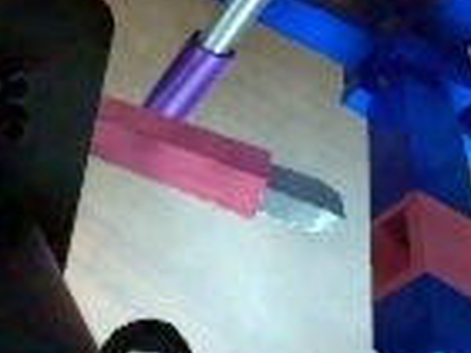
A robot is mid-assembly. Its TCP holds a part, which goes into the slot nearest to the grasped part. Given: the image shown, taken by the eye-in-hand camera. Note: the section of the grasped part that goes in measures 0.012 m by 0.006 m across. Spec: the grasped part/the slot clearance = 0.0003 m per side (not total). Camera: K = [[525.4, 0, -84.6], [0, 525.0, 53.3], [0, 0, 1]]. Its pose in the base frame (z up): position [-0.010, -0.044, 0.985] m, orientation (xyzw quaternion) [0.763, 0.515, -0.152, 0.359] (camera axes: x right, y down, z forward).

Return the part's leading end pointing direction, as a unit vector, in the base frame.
[0.55, 0.83, -0.03]

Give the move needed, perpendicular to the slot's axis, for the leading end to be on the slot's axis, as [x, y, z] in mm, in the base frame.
[-1.1, 1.2, 2.0]

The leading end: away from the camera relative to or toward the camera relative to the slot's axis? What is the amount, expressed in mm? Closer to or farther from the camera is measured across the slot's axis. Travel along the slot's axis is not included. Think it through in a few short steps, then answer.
Leading end at (340, 214), slot at (394, 245)
Gap along the axis ≈ 8.3 mm
Pushed straight in, it lands at (387, 242)
Its miss has a component of 7.2 px away from the camera
Scale that way ≈ 2.77 px/mm
Offset = 7.2 / 2.77 = 2.6 mm
=> 2.6 mm away

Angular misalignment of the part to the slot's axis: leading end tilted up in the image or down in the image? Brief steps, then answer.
Leading end at (340, 214)
30 mm back along its center line: (176, 153)
If it were straight, that would be at (192, 124)
The difference has a component of 33.2 px down in the image
At about 4.62 px/mm, that's 33.2 / 4.62 = 7.2 mm
Its rear end leans asin(7.2 / 30) = 14° that way, so its leading end points up in the image
=> Up

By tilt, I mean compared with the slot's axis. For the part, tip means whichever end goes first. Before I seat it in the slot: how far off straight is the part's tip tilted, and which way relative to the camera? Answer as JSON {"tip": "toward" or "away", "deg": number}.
{"tip": "toward", "deg": 6}
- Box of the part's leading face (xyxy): [334, 192, 347, 237]
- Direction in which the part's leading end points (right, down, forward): [0.82, 0.30, -0.49]
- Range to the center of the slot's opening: 13.5 cm
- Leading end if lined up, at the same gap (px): (346, 216)
